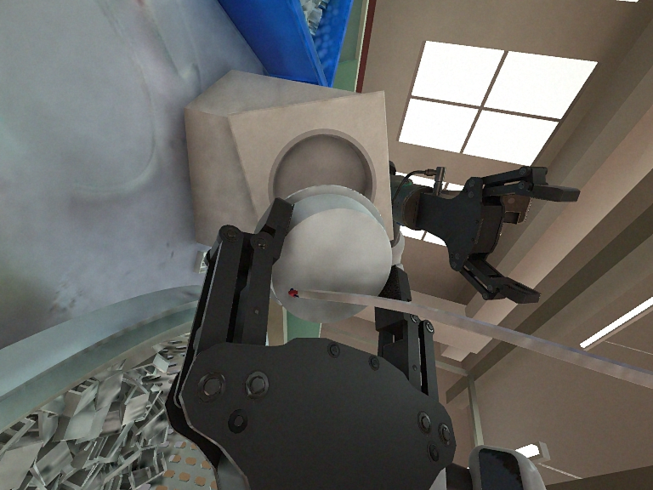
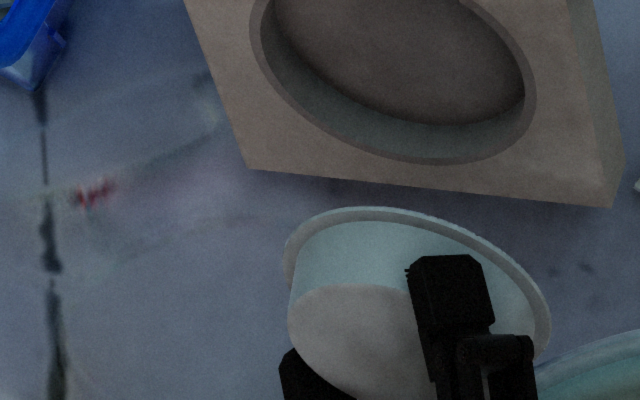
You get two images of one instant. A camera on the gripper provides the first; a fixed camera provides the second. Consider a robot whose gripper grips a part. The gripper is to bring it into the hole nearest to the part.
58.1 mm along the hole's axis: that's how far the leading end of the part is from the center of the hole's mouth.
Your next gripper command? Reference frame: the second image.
Shift the part 28.6 mm left and 11.2 mm closer to the camera. Then slide it straight in.

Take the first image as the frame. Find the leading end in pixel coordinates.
[324, 254]

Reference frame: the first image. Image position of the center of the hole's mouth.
[325, 190]

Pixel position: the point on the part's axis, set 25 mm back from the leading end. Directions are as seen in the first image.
[339, 275]

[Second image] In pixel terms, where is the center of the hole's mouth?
[391, 66]

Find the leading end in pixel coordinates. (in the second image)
[416, 291]

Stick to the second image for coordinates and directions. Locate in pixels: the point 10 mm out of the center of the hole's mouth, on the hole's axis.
[379, 93]

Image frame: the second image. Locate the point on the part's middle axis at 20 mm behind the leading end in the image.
[395, 352]

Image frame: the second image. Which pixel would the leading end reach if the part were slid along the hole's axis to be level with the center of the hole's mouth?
[478, 127]

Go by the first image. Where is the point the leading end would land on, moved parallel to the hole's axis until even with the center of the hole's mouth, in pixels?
[302, 225]
